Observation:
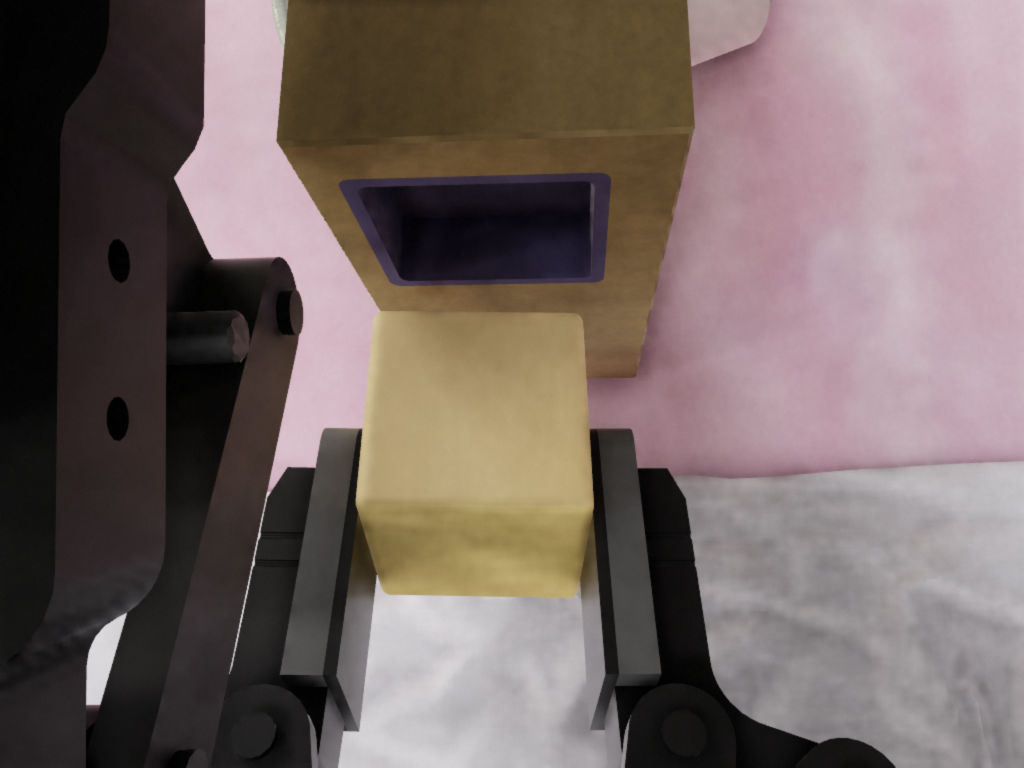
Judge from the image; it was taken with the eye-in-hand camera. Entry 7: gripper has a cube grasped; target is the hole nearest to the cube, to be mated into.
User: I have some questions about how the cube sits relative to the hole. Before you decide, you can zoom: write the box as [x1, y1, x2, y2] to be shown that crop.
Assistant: [180, 40, 710, 570]
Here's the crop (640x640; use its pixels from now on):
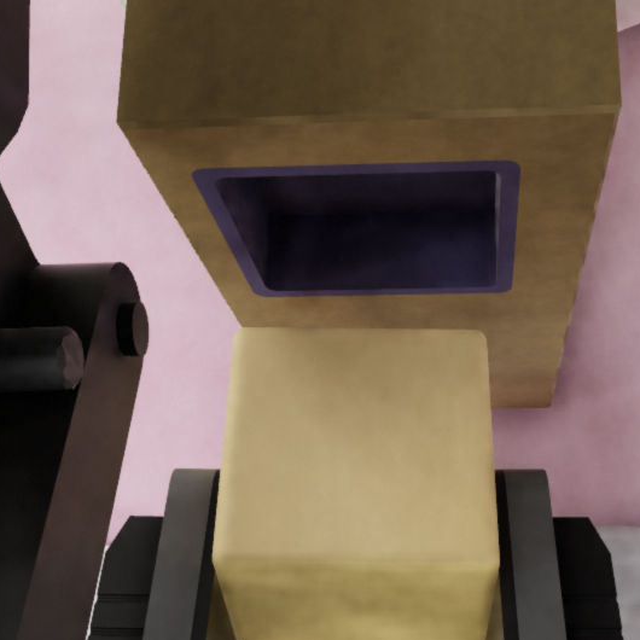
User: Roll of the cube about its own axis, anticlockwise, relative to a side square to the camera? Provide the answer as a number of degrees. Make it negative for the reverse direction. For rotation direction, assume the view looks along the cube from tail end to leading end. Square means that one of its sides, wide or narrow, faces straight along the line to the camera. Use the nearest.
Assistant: 1.8
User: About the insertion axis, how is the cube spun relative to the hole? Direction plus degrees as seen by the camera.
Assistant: CW 4.6°
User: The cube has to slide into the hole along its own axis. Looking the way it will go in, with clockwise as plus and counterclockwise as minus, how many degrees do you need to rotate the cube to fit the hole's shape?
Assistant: -4.6°
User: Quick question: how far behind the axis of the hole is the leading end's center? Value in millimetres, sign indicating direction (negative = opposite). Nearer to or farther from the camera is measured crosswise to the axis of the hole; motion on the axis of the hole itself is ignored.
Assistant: 15.5
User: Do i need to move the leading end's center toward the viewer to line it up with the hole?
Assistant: Yes
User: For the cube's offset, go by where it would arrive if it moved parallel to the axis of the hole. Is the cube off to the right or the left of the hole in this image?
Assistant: The left
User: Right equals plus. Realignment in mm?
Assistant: 0.7 mm
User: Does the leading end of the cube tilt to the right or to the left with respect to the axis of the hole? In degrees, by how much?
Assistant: 0.4 degrees right
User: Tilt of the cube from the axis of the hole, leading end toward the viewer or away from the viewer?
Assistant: Away
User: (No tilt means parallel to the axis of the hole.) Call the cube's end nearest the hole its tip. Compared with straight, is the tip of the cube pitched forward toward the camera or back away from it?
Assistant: The tip is pitched back away from the camera.
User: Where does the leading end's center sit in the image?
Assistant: (362, 397)
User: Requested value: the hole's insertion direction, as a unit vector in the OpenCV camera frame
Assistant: [0.00, -0.96, 0.27]
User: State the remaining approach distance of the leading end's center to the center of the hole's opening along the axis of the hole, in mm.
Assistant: 16.3 mm
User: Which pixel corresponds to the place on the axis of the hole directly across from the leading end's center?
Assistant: (368, 361)
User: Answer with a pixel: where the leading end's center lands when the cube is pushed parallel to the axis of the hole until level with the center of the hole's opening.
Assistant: (364, 286)
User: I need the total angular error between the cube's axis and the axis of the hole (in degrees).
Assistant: 18.3
